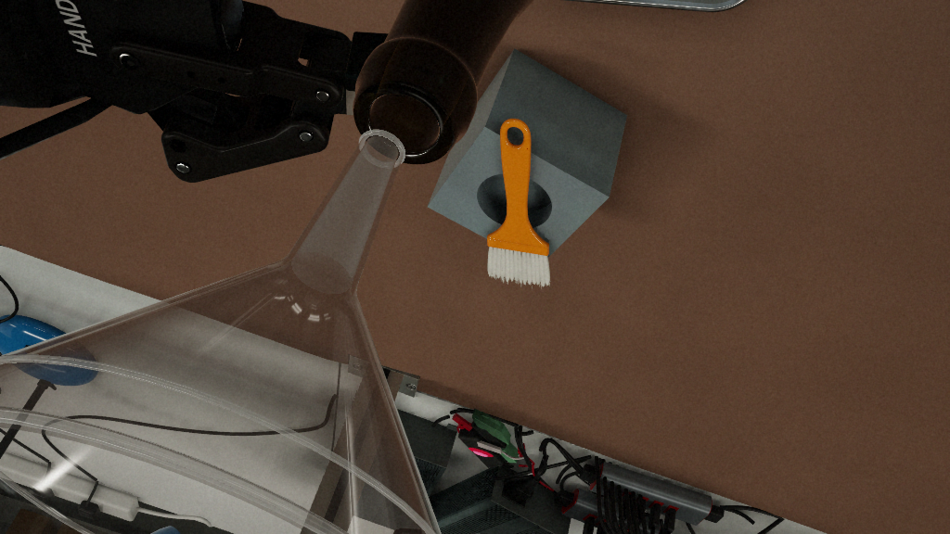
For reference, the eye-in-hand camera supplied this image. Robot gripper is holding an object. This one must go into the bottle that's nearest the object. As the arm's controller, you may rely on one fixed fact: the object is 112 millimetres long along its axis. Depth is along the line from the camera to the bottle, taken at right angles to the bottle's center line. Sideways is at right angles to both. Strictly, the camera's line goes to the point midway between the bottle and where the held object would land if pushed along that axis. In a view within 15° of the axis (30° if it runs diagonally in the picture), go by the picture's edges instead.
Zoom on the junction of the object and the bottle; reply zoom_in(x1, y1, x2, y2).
zoom_in(280, 20, 550, 290)
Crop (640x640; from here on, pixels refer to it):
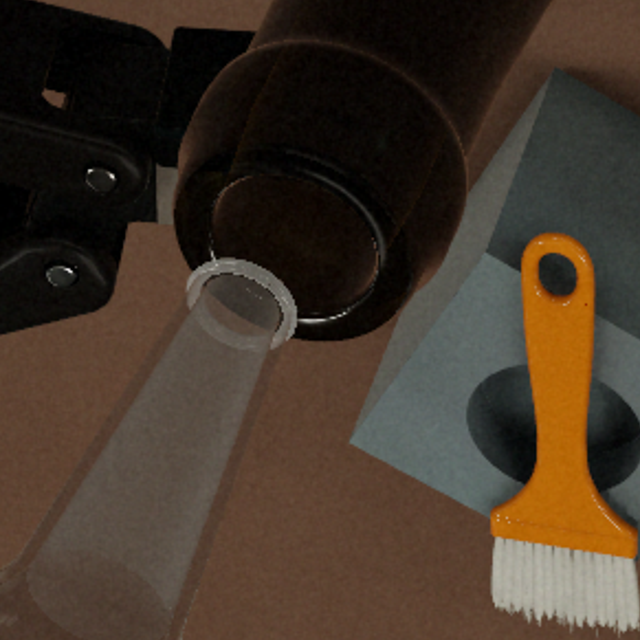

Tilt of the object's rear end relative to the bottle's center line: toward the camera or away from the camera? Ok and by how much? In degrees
0 degrees

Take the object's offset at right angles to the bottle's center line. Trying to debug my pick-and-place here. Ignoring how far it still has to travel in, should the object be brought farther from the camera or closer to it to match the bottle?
Farther

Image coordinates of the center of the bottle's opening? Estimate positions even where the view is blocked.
[291, 249]

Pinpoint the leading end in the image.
[244, 300]

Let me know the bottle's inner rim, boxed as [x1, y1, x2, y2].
[206, 177, 376, 317]

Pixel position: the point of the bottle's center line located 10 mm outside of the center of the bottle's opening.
[263, 308]

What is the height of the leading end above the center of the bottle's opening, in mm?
14.3 mm

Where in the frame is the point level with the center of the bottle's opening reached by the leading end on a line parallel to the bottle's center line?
[285, 214]

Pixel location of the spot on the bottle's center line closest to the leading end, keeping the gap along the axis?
[251, 335]

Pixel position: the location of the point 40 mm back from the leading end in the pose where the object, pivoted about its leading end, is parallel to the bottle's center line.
[109, 580]
